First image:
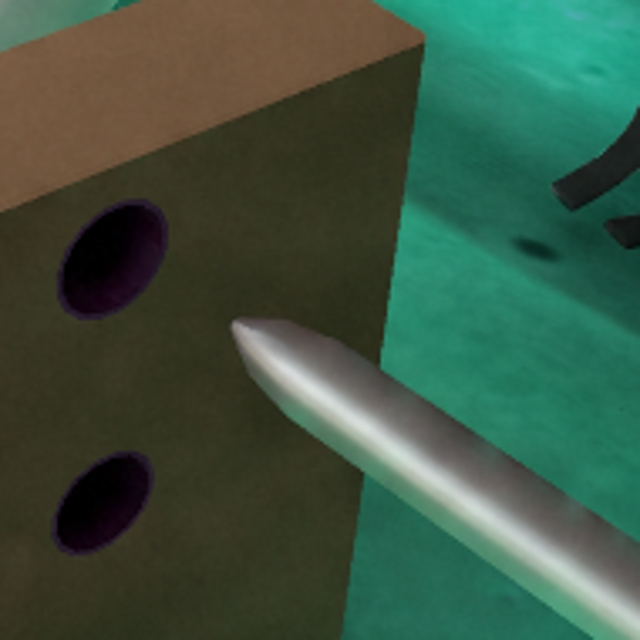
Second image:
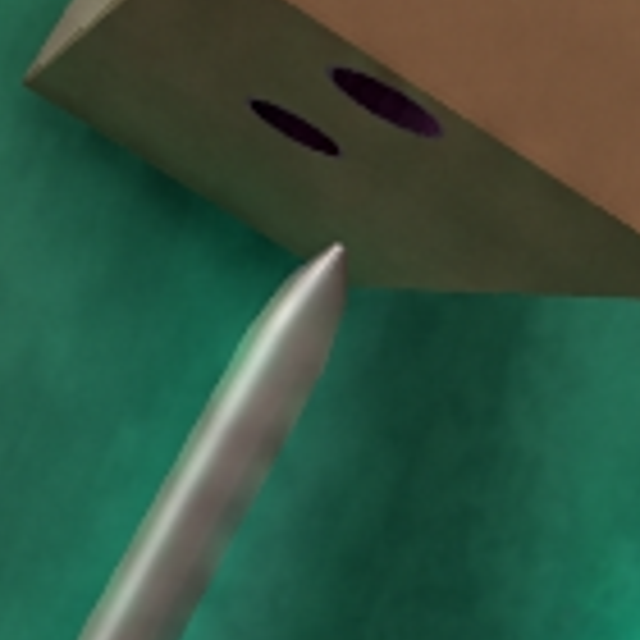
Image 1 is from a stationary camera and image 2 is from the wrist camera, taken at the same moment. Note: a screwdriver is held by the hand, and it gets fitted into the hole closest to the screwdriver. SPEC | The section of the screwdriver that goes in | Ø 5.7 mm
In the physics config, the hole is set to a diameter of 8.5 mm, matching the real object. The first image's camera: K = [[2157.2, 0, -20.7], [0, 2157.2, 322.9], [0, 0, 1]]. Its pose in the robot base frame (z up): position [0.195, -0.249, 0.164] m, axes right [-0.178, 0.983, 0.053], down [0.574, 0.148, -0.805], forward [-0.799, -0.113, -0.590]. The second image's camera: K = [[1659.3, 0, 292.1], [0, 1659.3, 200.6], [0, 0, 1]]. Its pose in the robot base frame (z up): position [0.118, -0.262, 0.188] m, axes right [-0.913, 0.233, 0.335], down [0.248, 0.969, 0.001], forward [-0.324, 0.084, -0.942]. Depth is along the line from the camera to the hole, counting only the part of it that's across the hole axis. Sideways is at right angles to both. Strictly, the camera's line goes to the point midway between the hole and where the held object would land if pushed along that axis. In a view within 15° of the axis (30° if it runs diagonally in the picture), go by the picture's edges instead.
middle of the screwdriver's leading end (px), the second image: (340, 248)
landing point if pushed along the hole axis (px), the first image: (140, 247)
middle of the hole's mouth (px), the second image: (385, 102)
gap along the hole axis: 10.4 mm

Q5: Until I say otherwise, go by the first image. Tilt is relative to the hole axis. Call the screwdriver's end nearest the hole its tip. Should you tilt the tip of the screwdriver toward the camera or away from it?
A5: toward
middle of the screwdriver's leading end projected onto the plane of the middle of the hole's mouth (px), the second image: (413, 120)
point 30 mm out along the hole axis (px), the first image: (418, 512)
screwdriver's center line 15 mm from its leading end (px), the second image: (236, 440)
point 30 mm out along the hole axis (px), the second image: (168, 483)
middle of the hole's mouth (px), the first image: (113, 260)
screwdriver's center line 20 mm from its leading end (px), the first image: (452, 476)
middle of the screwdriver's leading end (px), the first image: (237, 325)

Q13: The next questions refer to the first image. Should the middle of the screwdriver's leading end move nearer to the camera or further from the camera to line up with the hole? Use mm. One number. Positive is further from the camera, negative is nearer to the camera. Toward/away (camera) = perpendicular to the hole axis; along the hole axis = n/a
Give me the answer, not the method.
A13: -1.4

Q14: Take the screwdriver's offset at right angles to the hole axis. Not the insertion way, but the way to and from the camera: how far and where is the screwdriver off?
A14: 1.4 mm too far from the camera

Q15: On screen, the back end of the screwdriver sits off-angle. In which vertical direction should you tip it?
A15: Down
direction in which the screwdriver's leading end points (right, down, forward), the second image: [0.47, -0.84, 0.27]

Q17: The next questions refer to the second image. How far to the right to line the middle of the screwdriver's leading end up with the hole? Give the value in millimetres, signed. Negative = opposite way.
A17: -2.3
